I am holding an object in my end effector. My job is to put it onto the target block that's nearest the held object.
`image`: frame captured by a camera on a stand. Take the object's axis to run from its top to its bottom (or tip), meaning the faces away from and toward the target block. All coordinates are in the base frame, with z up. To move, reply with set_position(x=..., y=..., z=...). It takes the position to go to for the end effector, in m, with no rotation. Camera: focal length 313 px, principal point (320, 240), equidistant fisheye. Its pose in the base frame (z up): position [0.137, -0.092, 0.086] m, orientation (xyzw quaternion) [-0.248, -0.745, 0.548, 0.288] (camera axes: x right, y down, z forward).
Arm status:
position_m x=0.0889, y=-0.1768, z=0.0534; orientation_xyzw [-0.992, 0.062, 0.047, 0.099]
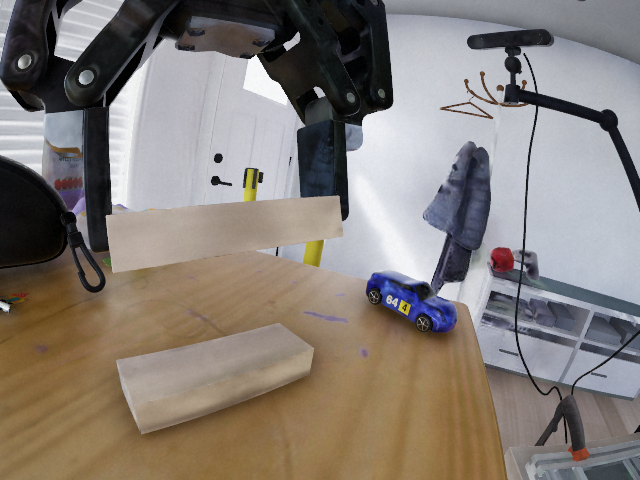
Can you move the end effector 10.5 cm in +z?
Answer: set_position(x=0.0889, y=-0.1768, z=0.1584)

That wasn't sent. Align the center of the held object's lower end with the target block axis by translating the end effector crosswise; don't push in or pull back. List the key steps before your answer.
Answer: Now at x=0.0889, y=-0.1768, z=0.0534
Move by x=0.0014, y=-0.0013, z=0.0000
x: 0.0889 + 0.0014 = 0.0903
y: -0.1768 - 0.0013 = -0.1781
z: 0.0534 + 0.0000 = 0.0534
Answer: set_position(x=0.0903, y=-0.1781, z=0.0534)
